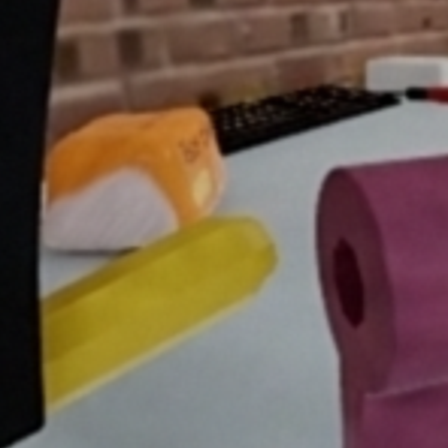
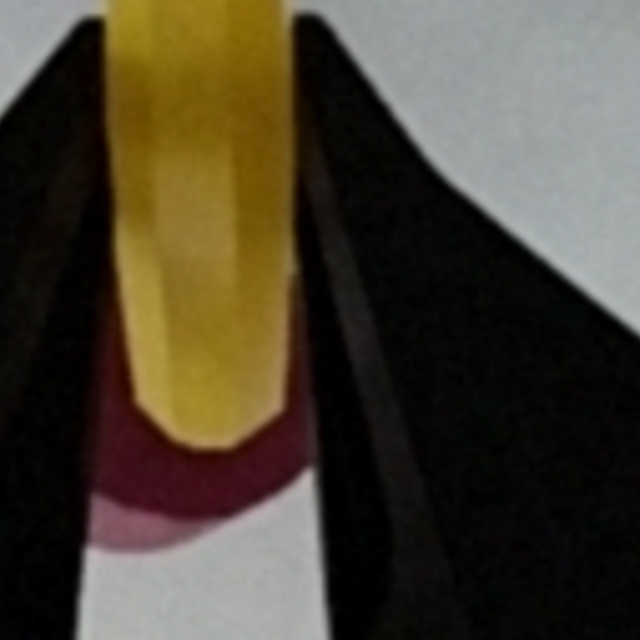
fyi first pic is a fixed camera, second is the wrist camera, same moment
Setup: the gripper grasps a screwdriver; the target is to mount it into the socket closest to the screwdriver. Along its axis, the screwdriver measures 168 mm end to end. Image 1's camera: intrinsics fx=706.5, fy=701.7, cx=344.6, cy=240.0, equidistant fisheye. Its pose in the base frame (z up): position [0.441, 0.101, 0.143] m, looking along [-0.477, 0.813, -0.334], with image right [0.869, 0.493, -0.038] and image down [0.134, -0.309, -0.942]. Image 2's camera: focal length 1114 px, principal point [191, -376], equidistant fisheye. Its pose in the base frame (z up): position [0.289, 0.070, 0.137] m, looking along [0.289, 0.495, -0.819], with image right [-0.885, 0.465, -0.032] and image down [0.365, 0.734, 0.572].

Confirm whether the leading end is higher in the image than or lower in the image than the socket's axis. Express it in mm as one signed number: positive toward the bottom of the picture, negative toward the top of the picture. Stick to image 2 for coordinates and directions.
12.0
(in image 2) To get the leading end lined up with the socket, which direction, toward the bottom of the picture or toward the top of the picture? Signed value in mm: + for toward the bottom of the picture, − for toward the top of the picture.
-12.0
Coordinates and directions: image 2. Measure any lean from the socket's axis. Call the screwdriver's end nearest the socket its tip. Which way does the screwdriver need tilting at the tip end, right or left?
Left
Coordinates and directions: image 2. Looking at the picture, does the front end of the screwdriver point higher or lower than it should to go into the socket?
lower
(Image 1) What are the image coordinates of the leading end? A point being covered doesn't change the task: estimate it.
[262, 242]
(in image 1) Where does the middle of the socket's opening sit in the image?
[348, 283]
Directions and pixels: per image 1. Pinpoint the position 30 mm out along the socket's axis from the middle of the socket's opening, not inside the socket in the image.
[208, 306]
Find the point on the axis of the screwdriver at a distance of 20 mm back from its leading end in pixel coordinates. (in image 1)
[176, 287]
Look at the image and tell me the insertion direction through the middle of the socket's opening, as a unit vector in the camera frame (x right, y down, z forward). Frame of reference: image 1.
[0.94, -0.14, 0.29]
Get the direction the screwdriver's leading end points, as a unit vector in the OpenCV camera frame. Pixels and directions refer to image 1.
[0.79, -0.43, 0.44]
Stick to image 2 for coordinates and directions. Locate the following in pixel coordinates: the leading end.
[213, 410]
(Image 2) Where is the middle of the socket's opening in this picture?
[185, 365]
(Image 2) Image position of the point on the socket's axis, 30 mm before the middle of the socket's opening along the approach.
[239, 302]
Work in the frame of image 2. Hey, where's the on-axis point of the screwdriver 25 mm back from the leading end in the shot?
[209, 314]
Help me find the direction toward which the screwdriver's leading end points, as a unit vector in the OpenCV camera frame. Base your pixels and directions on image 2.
[0.03, 0.93, 0.37]
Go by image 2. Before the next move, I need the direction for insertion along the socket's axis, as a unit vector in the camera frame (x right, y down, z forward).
[-0.24, 0.79, 0.56]
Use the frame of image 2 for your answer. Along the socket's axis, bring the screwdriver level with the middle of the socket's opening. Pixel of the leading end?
[182, 438]
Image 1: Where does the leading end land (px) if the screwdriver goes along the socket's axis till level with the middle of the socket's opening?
[345, 230]
